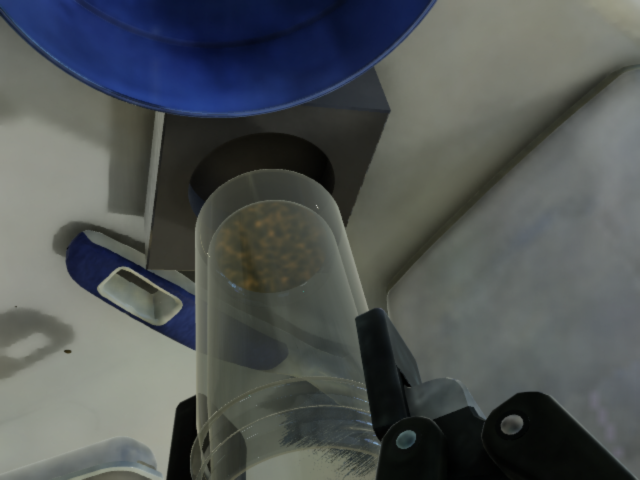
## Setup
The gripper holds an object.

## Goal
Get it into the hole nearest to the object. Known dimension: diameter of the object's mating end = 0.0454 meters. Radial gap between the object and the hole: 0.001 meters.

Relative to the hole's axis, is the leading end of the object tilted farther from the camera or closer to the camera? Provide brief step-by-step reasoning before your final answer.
If it were straight, the object would be seen about 47° from end-on
It's seen about 35° from end-on
Its back end leans 47 - 35 = 12° closer to the camera, so its leading end points farther from the camera
Answer: farther
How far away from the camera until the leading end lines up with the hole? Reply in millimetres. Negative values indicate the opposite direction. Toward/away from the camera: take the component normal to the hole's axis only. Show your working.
Leading end at (268, 229), hole at (262, 189)
Gap along the axis ≈ 15.2 mm
Pushed straight in, it lands at (262, 195)
Its miss has a component of 5.5 px farther from the camera
Scale that way ≈ 2.21 px/mm
Offset = 5.5 / 2.21 = 2.5 mm
Answer: -2.5
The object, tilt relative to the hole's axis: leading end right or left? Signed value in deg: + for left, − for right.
-1
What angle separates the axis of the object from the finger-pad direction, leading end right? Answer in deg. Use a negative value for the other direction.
-2
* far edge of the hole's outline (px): (271, 238)
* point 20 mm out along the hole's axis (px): (271, 235)
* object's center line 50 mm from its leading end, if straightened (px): (294, 364)
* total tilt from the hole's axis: 13°
